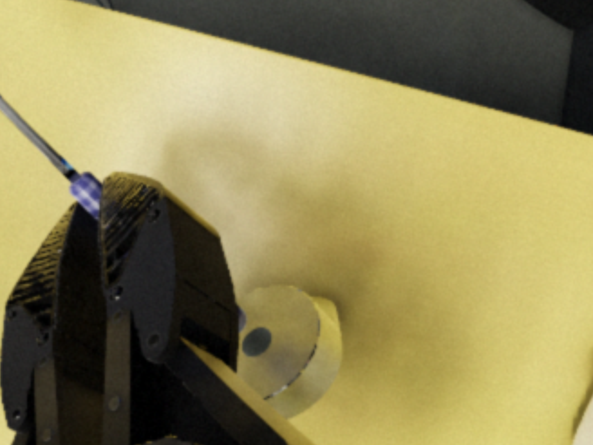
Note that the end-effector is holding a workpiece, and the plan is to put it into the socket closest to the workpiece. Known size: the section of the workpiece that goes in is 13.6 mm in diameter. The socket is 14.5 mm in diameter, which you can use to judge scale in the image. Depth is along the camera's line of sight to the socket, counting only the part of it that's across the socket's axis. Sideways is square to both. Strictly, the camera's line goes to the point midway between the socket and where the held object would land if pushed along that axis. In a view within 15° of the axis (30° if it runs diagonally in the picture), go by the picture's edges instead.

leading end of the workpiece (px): (239, 328)
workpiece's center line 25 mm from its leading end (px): (203, 297)
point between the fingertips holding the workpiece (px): (102, 192)
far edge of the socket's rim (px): (247, 334)
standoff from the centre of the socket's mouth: 7.9 mm
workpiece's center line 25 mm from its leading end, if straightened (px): (207, 300)
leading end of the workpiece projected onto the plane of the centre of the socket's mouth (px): (248, 335)
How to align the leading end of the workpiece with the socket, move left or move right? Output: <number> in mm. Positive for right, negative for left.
0.2
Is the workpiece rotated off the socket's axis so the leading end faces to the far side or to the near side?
near side
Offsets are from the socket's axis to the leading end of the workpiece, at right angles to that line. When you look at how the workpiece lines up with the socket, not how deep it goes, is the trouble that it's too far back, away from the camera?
Yes
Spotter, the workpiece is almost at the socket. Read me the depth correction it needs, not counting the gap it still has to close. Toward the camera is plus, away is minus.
+6.0 mm
